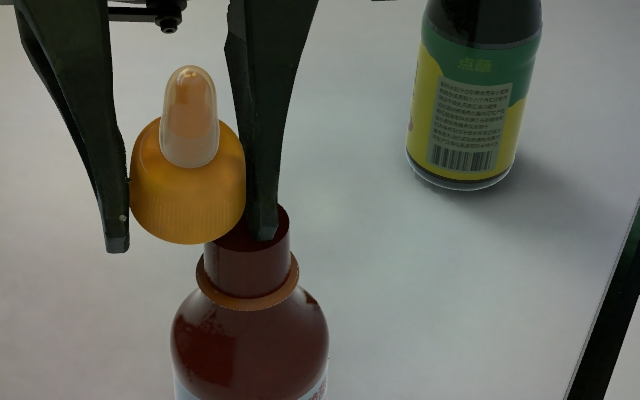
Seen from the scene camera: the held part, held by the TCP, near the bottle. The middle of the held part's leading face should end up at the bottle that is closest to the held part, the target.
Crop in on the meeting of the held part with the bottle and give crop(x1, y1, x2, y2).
crop(40, 0, 350, 310)
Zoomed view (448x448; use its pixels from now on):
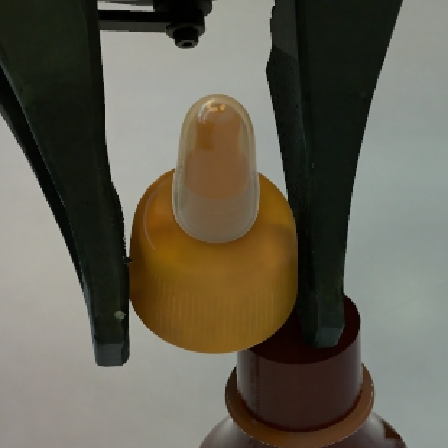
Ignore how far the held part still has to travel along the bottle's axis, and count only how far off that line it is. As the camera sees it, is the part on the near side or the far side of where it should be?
the far side
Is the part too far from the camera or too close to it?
Too far from the camera, by 3 mm.
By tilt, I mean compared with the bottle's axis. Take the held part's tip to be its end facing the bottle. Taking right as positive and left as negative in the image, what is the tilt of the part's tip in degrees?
-4°
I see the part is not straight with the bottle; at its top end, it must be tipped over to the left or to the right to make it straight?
It must be tipped to the left.
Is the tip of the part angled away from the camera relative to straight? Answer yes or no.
yes
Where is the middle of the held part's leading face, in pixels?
(212, 284)
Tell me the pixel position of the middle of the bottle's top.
(298, 321)
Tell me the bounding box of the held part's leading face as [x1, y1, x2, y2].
[127, 218, 297, 354]
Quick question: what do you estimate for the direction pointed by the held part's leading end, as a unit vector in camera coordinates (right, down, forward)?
[-0.13, 0.58, 0.81]
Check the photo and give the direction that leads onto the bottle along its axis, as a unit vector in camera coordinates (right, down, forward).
[-0.04, 0.75, 0.66]
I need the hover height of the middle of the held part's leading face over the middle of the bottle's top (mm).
8
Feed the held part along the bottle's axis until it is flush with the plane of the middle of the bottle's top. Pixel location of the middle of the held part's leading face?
(214, 313)
